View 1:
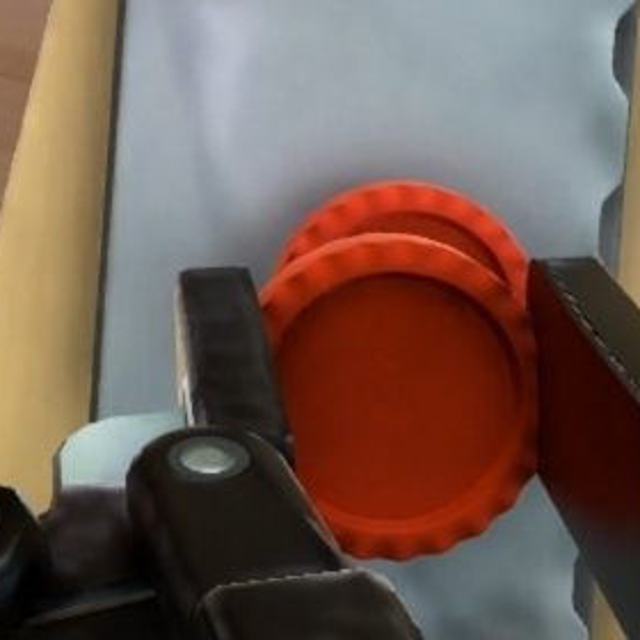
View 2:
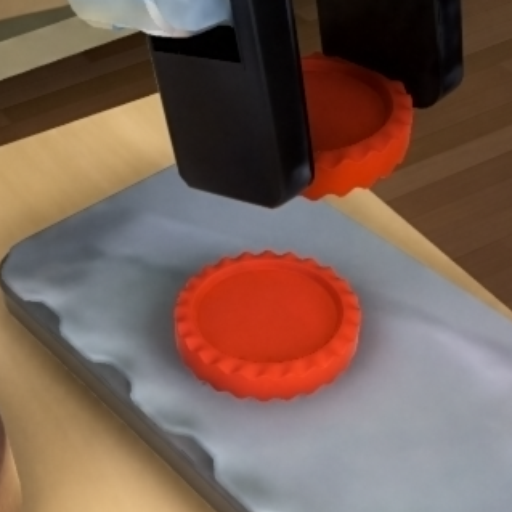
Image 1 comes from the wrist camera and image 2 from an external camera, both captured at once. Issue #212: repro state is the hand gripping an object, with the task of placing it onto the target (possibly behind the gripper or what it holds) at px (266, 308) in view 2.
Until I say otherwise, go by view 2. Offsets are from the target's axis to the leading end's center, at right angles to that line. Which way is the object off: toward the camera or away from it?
Away from the camera, 7 mm.
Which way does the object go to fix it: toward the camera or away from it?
Toward the camera, 7 mm.
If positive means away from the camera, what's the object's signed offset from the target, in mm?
+7 mm
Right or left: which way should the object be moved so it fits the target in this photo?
left
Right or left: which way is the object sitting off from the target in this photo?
right
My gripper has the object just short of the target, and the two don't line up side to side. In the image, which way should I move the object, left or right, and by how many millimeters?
Left, 4 mm
